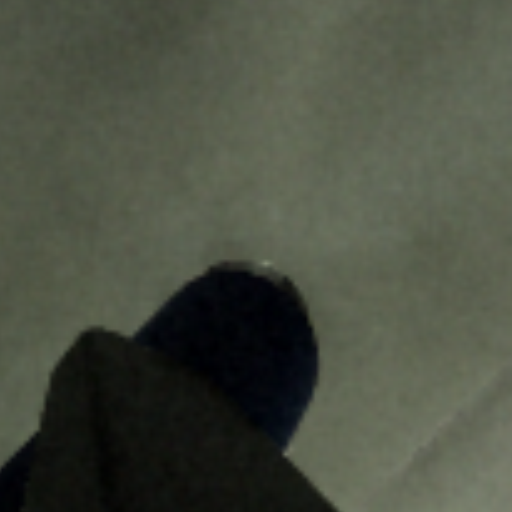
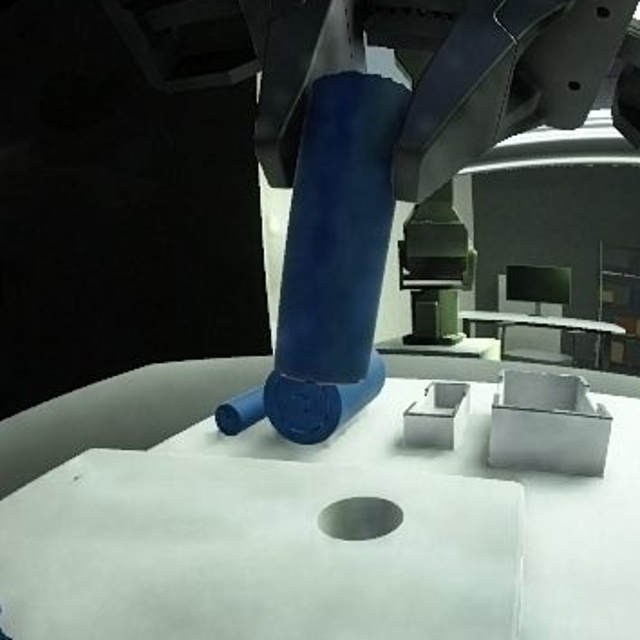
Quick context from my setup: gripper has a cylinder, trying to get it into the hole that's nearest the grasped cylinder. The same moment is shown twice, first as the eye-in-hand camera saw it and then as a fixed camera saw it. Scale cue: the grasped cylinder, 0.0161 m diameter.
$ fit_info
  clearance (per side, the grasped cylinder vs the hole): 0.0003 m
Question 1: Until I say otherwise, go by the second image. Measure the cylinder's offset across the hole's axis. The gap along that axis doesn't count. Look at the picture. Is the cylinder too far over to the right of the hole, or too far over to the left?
left
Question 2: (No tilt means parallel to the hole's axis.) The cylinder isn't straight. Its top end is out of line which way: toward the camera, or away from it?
toward
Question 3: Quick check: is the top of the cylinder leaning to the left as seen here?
No.
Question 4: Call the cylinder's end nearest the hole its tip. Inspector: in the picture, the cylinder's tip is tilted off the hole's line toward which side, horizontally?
Left
